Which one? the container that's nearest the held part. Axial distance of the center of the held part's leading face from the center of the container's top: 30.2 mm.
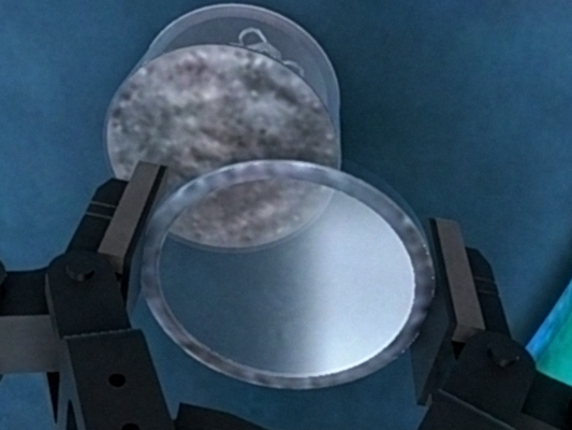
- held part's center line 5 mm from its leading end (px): (282, 282)
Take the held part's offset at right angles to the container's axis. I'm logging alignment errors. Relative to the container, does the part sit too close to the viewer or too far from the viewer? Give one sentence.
It sits too far from the viewer.
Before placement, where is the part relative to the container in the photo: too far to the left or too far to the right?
It's too far to the right.
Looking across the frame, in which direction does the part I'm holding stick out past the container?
To the right.
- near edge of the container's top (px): (241, 44)
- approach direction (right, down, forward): [0.17, -0.50, 0.85]
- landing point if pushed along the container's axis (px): (296, 189)
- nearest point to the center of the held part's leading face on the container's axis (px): (196, 226)
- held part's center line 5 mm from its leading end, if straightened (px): (282, 282)
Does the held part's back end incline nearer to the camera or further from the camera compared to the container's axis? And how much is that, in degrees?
further, 1 degree
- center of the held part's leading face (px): (284, 267)
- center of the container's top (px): (220, 153)
